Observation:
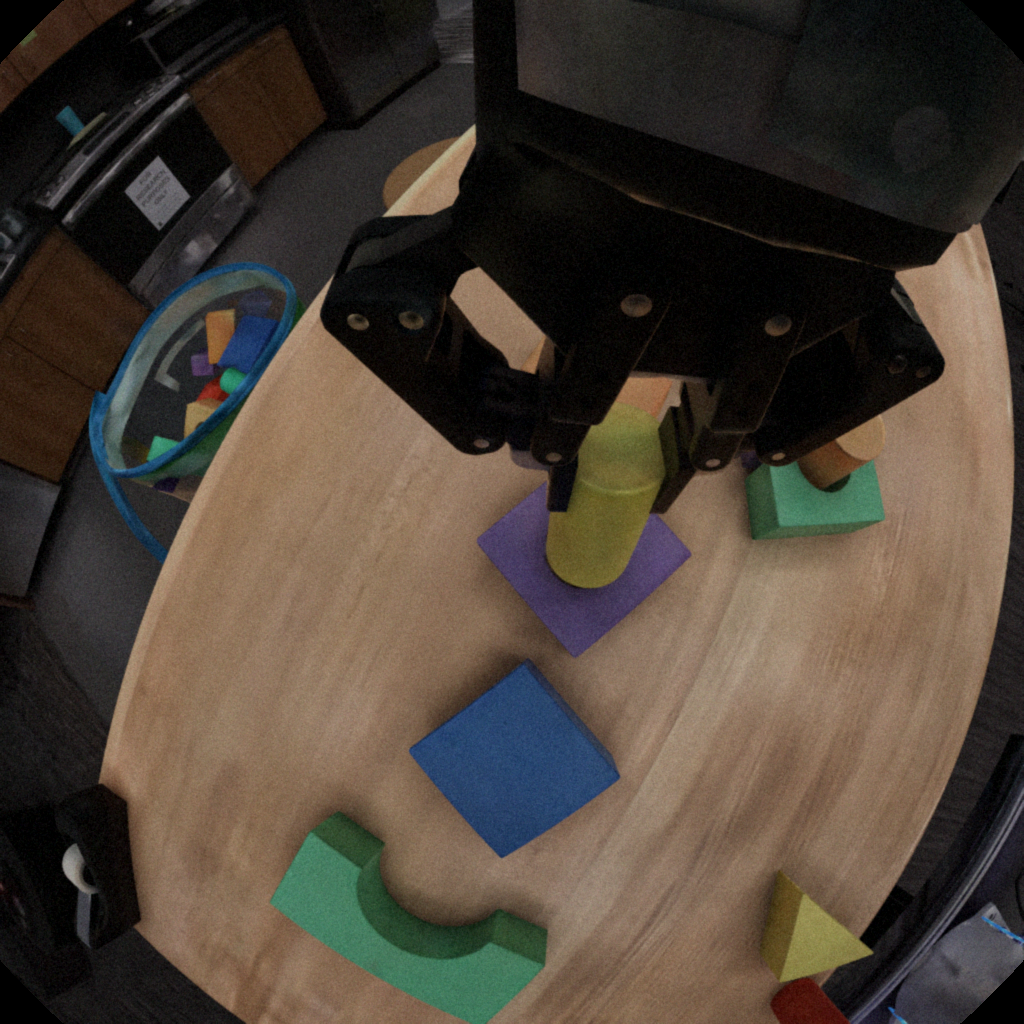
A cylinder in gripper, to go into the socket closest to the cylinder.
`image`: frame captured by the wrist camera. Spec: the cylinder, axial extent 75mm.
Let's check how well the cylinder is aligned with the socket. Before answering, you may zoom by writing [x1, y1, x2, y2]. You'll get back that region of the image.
[500, 380, 750, 630]
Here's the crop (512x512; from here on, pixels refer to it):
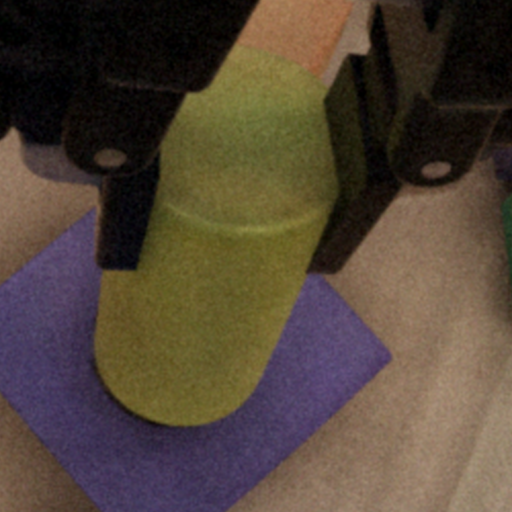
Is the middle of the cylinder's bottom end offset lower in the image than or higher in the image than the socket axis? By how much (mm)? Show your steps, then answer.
Lower end at (179, 347), socket at (172, 343)
Gap along the axis ≈ 10.4 mm
Pushed straight in, it lands at (177, 354)
Its miss has a component of 11.2 px toward the bottom of the picture
Scale that way ≈ 4.24 px/mm
Offset = 11.2 / 4.24 = 2.6 mm
Answer: 2.6 mm lower
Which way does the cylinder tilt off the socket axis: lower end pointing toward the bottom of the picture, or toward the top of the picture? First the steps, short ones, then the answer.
Lower end at (179, 347)
50 mm back along its center line: (215, 220)
If it were straight, that would be at (195, 302)
The difference has a component of 85.3 px toward the top of the picture
At about 5.57 px/mm, that's 85.3 / 5.57 = 15.3 mm
Its back end leans asin(15.3 / 50) = 18° that way, so its lower end points toward the bottom of the picture
Answer: down
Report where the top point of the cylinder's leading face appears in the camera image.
(173, 273)
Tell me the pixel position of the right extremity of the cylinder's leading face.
(264, 348)
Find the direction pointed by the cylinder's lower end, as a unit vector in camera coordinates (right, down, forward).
[0.01, 0.52, 0.85]
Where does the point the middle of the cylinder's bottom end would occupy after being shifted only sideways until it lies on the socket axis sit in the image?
(175, 336)
